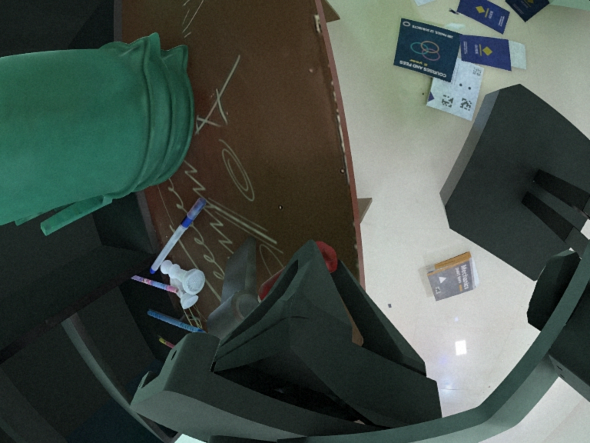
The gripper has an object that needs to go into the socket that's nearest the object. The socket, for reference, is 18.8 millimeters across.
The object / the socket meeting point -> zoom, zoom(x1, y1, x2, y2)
zoom(220, 250, 320, 350)
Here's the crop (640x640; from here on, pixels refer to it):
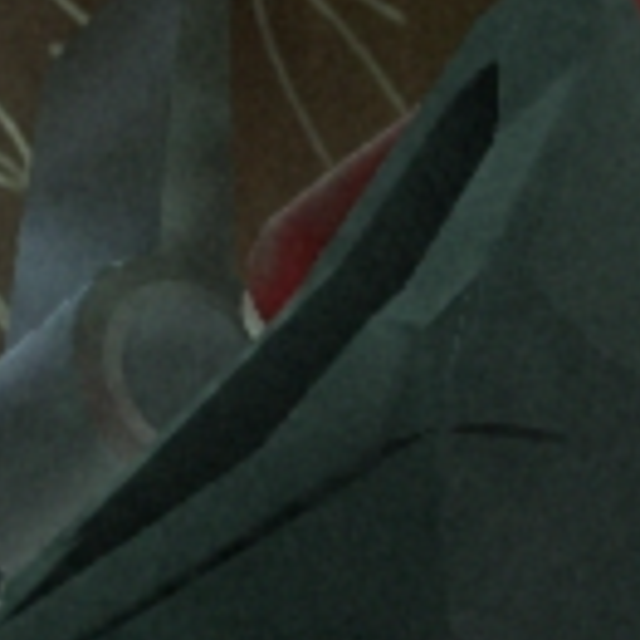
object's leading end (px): [275, 317]
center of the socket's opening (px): [195, 376]
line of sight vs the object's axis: 39°
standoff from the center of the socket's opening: 13 mm
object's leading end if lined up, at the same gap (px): [255, 333]
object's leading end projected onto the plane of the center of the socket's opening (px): [215, 359]
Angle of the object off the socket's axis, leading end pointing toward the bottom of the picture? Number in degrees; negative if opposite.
-1
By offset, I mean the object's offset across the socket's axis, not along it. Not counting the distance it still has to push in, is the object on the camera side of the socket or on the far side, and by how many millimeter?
On the far side, 4 mm.
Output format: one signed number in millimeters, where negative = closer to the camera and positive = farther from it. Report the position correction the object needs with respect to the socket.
-4
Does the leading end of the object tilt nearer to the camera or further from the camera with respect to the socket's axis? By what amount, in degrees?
further, 3°
